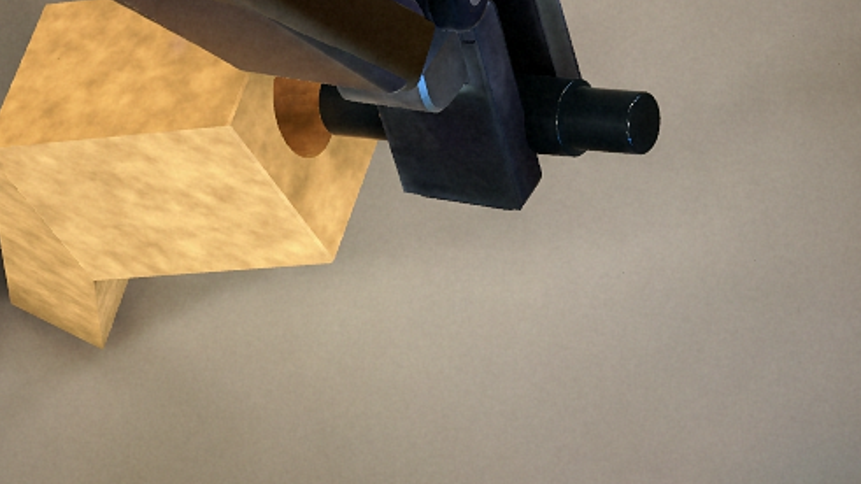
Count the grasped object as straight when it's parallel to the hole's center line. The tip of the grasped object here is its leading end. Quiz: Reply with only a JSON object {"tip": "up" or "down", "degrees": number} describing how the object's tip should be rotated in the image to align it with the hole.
{"tip": "down", "degrees": 8}
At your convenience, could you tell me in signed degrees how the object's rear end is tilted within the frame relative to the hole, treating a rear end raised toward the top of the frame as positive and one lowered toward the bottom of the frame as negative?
-8°
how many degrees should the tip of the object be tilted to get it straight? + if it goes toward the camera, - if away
+3°
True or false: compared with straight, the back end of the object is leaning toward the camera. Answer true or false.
true
